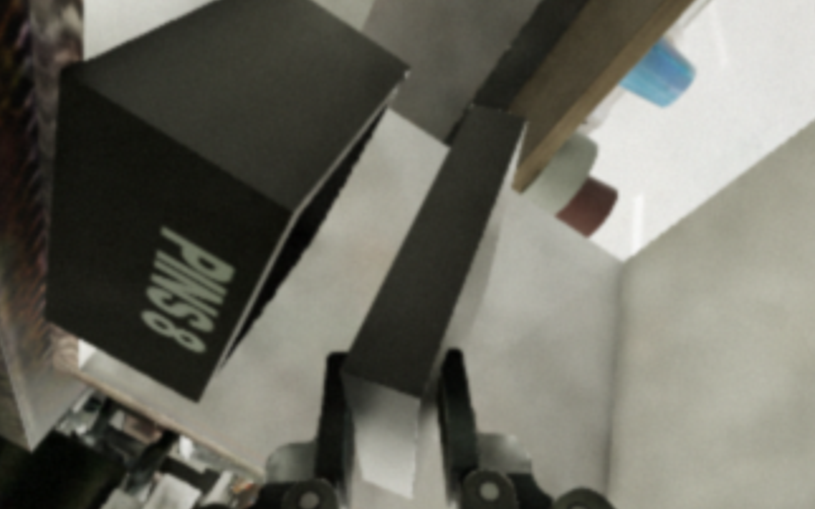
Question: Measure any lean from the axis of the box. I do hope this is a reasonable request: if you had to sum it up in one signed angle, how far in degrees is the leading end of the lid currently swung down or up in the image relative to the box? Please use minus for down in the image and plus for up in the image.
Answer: -13°
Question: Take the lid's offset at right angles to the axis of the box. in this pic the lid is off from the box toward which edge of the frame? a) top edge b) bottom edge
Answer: b
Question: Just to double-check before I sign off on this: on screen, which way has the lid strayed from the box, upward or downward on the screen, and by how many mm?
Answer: Downward, 2 mm
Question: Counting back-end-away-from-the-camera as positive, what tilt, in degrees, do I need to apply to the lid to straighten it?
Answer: 19 degrees
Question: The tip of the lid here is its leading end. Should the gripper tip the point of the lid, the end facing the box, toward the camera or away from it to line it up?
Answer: Toward the camera
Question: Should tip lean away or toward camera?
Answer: toward
